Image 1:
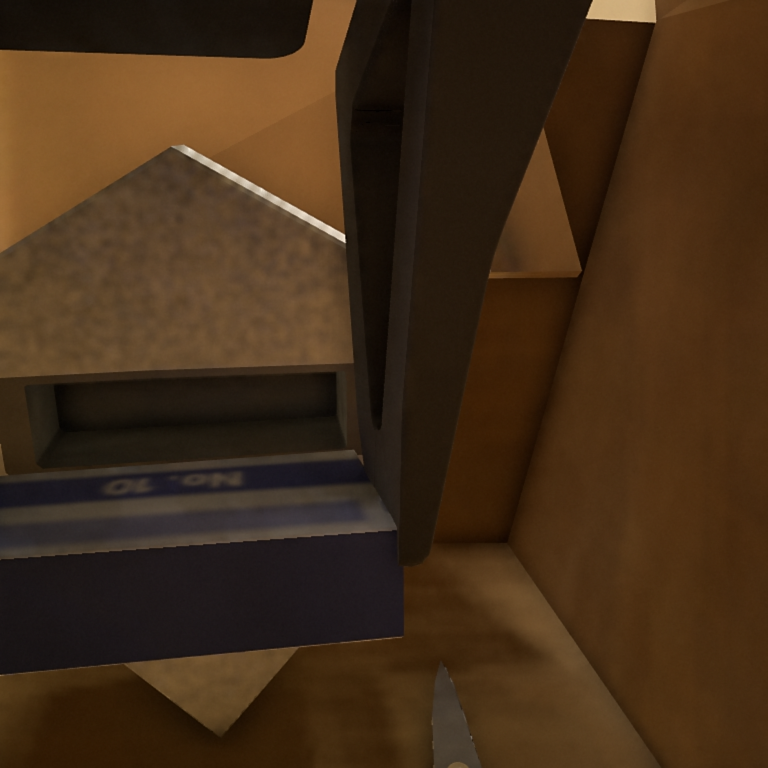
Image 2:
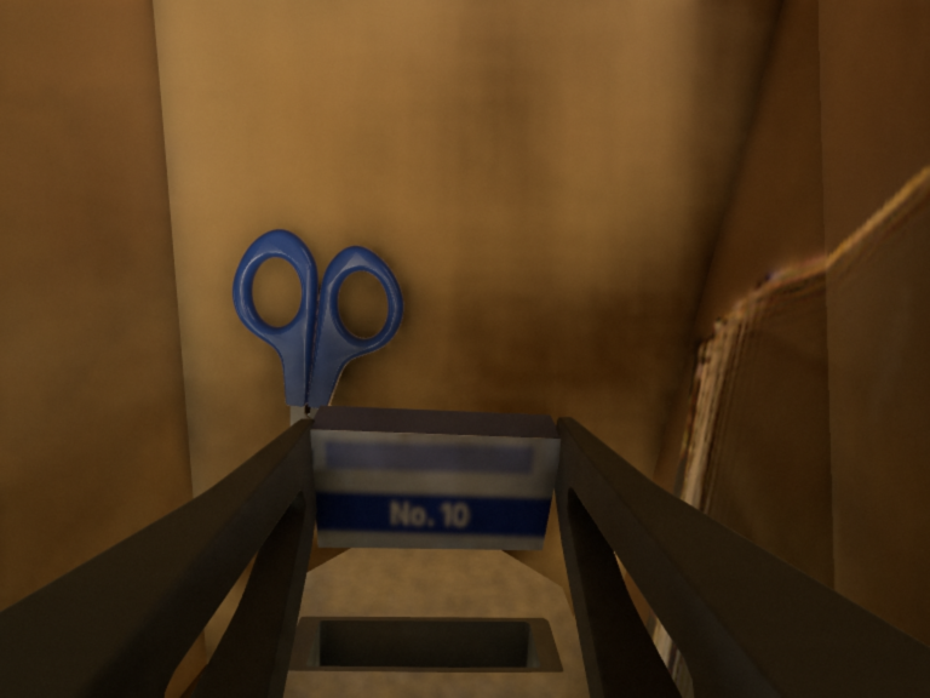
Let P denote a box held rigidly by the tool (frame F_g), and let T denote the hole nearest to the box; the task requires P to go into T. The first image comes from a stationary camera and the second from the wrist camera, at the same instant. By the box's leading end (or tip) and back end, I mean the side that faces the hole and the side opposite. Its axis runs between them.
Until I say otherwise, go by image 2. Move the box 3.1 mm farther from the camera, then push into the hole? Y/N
No. That move goes the wrong way. Swing the box's back end 4° farther from the camera, pivoting on its leading end. Shift the box 3.1 mm closer to the camera. Then slide it straight in.
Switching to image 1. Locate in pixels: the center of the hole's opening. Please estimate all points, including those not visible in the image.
(193, 418)
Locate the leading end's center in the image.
(178, 506)
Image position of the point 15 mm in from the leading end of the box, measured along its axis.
(165, 555)
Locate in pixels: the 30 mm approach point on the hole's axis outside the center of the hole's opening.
(177, 497)
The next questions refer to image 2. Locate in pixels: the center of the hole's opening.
(425, 642)
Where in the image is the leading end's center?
(432, 532)
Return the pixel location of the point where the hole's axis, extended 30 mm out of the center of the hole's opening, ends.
(430, 524)
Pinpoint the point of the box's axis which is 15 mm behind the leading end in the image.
(435, 473)
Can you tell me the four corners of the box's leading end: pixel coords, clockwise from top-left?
(328, 513), (532, 517), (543, 552), (317, 548)
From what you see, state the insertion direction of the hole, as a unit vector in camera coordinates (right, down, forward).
[-0.05, 0.98, 0.20]
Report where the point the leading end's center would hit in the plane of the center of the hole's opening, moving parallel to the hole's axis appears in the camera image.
(427, 633)
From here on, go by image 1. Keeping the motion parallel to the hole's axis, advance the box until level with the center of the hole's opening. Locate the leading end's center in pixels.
(191, 435)
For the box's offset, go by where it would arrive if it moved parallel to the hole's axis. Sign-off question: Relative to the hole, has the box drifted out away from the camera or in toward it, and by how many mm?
Out away from the camera, 3.2 mm
